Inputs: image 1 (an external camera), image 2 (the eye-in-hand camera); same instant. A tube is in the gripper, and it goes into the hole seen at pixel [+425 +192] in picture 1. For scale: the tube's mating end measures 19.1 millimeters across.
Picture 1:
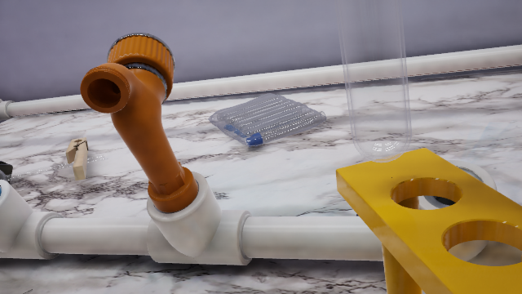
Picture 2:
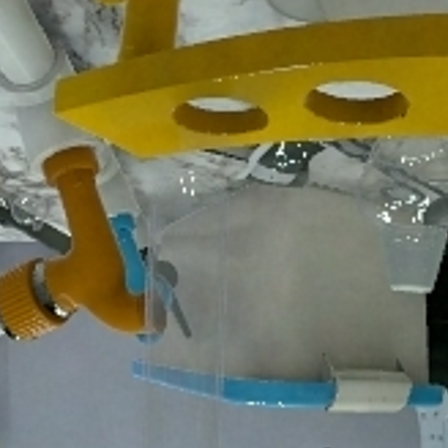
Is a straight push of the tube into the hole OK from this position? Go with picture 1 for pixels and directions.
Not yet. Move the tube 12.5 mm right and 7.1 mm toward the camera. Then push it straight in.
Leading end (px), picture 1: [384, 159]
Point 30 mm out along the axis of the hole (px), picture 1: [420, 105]
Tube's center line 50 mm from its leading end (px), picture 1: [368, 11]
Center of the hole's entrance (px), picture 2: [220, 118]
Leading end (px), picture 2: [190, 170]
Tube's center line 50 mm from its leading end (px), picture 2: [183, 368]
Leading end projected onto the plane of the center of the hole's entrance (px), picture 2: [193, 136]
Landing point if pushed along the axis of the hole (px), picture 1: [386, 184]
